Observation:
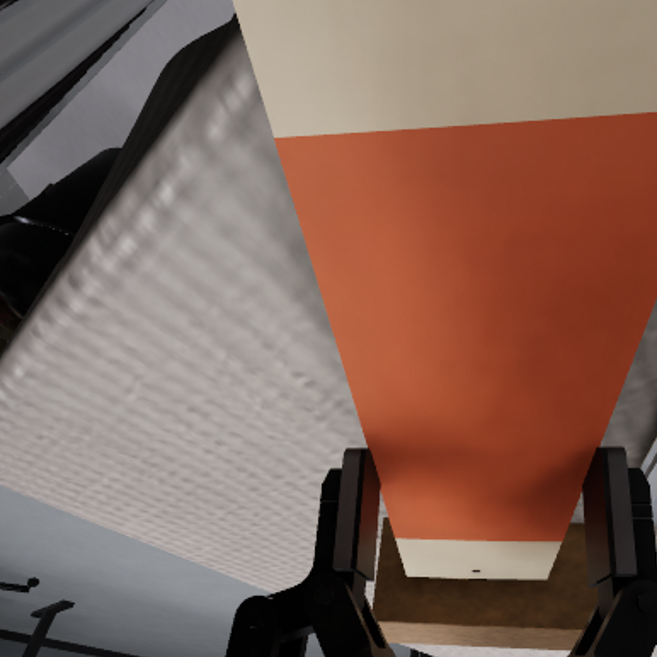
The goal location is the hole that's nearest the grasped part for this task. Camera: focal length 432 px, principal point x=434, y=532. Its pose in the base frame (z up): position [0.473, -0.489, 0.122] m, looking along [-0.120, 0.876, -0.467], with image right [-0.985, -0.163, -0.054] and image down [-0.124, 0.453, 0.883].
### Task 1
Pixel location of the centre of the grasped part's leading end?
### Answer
x=475, y=577

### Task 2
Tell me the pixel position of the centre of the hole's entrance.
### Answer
x=475, y=576

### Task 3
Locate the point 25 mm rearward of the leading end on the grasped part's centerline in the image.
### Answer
x=476, y=554

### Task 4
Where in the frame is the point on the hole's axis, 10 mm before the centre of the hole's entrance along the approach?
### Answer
x=476, y=569

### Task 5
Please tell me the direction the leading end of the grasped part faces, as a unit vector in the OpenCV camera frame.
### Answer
[0.07, 0.50, 0.86]

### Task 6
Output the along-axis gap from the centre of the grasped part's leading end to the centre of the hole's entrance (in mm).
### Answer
17.3

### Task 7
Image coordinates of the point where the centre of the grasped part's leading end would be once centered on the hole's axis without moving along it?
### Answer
x=477, y=563

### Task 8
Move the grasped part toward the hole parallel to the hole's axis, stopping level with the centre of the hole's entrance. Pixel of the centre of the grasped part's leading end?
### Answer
x=474, y=590

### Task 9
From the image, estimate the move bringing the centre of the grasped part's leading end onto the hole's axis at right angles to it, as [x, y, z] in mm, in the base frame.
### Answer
[-0.7, -0.1, -7.6]

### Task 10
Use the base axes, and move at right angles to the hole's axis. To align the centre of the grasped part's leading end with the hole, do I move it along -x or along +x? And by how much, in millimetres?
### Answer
0.7 mm -x

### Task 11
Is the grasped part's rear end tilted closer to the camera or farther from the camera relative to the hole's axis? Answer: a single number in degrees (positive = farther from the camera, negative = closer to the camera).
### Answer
2

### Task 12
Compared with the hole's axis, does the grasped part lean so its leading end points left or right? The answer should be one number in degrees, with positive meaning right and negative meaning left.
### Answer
2

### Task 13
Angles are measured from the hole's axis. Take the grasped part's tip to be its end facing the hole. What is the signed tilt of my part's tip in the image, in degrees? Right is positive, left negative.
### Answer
2°

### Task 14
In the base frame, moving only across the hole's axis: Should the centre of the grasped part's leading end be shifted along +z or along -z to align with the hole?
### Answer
-z

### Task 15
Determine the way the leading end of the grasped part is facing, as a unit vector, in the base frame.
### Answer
[-0.23, 0.97, 0.03]

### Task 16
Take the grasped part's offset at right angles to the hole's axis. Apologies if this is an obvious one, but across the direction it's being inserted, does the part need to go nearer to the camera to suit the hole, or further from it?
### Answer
further
